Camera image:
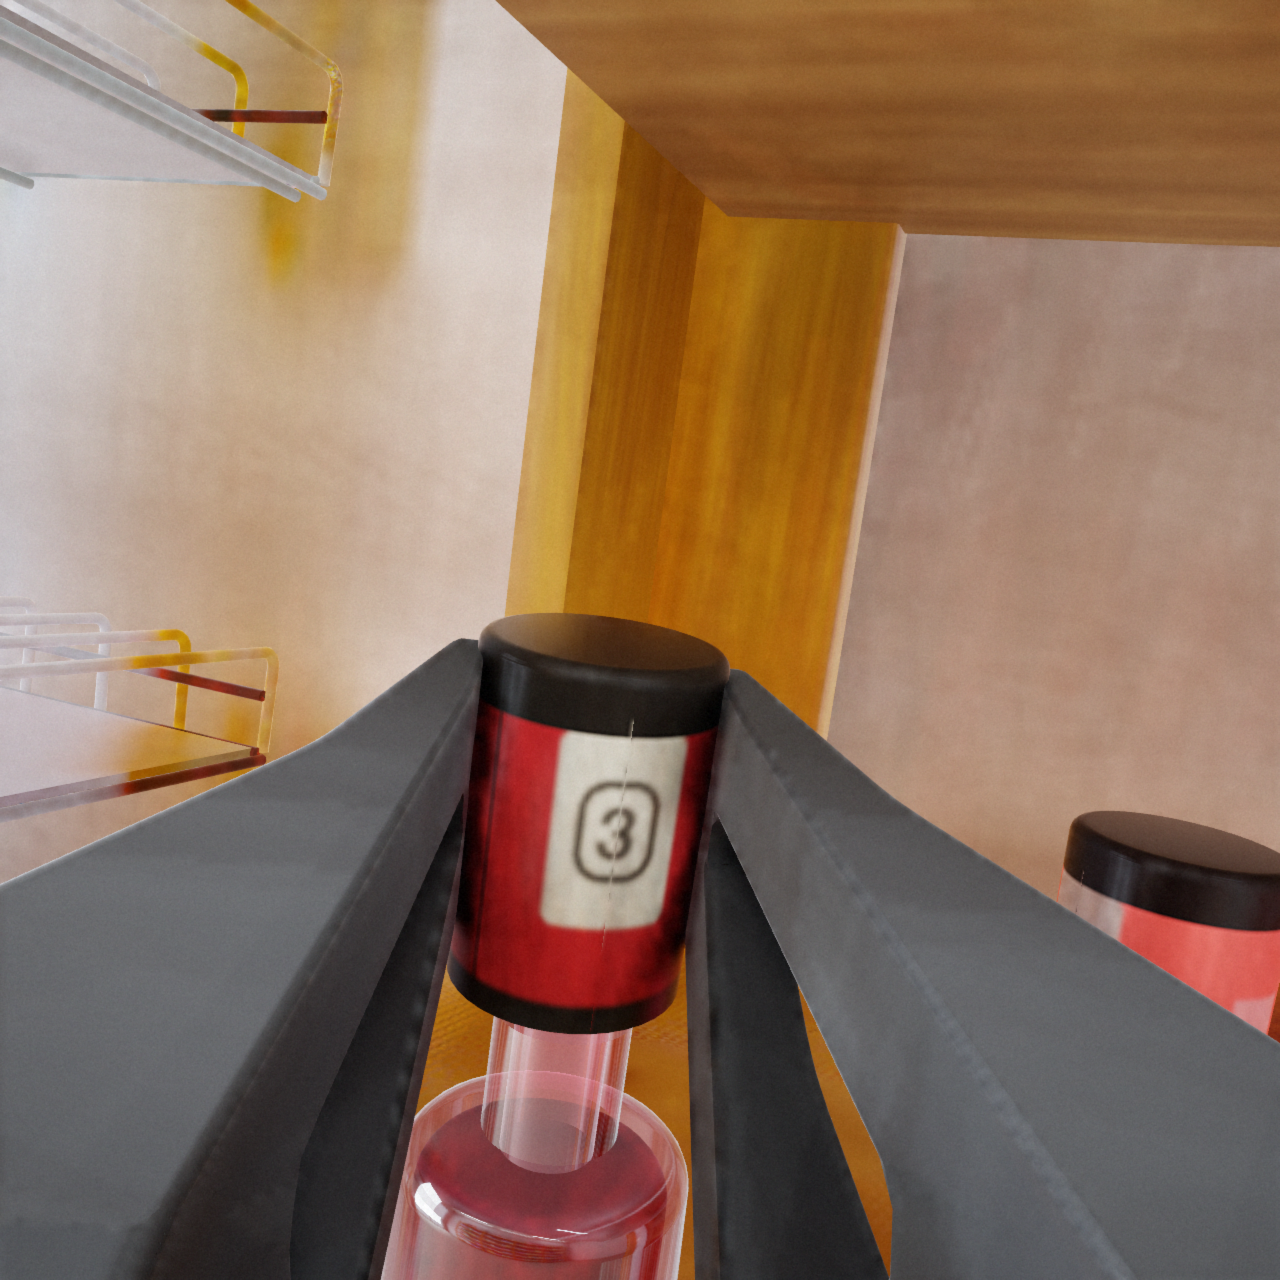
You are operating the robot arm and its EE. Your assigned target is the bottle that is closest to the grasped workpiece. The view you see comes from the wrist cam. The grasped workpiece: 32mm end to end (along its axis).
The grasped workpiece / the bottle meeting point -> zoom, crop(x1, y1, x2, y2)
crop(180, 460, 760, 1040)
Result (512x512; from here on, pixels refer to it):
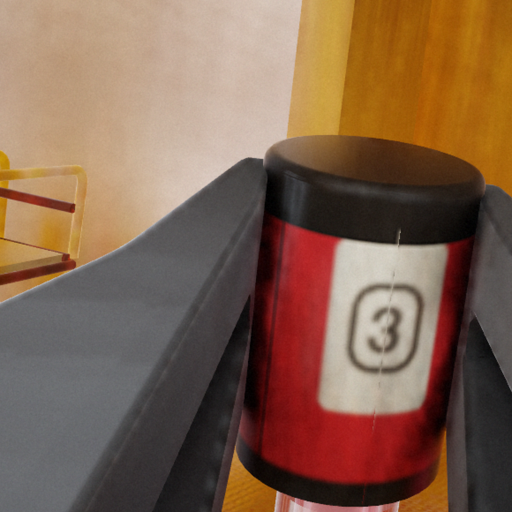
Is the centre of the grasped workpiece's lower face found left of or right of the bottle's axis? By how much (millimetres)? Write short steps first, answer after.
Lower end at (338, 449), bottle at (339, 486)
Gap along the axis ≈ 3.9 mm
Pushed straight on, it lands at (333, 484)
Its miss has a component of 5.8 px left
Scale that way ≈ 9.43 px/mm
Offset = 5.8 / 9.43 = 0.6 mm
Answer: left, 0.6 mm
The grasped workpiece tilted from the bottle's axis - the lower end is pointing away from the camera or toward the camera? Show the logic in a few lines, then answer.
Lower end at (338, 449)
30 mm back along its center line: (374, 175)
If it were straight, that would be at (375, 170)
The difference has a component of 3.7 px toward the camera
At about 1.44 px/mm, that's 3.7 / 1.44 = 2.6 mm
Its top leans asin(2.6 / 30) = 5° that way, so its lower end points away from the camera
Answer: away
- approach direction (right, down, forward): [-0.13, 0.98, 0.13]
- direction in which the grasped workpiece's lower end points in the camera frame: [-0.13, 0.97, 0.21]
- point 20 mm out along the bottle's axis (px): (364, 304)
